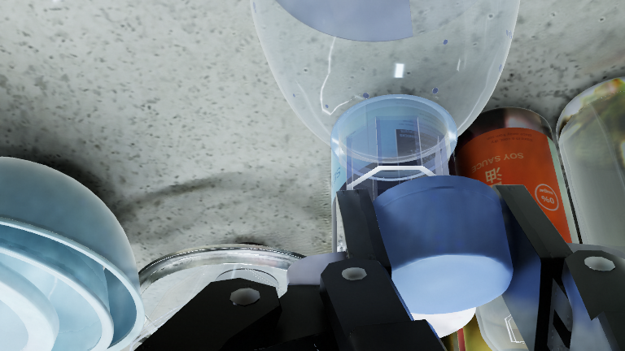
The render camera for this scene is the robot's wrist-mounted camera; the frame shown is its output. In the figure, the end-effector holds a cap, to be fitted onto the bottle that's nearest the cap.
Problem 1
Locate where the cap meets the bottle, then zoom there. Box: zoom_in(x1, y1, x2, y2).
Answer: zoom_in(240, 10, 570, 340)
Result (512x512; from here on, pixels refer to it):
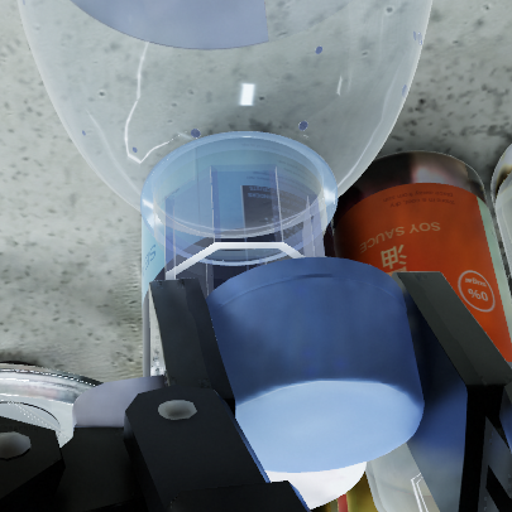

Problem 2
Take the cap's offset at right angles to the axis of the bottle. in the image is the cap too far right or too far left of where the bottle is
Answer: too far right

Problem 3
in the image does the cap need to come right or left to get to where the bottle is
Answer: left

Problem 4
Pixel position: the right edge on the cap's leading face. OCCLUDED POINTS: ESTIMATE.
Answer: (404, 303)

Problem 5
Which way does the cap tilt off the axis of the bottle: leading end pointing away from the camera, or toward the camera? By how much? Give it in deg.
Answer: Toward, 4°

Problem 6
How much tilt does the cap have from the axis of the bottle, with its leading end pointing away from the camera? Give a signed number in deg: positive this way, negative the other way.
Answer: -4

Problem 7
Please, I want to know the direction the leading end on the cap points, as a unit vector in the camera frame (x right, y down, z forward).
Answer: [-0.03, -0.82, 0.58]

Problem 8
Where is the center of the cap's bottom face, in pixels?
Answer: (299, 315)

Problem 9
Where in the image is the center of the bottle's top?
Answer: (244, 291)

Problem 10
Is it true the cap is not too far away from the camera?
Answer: No

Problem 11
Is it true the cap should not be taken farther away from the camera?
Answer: Yes

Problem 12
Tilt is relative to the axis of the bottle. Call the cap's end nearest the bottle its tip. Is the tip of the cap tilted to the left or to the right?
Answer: The tip is tilted to the left.
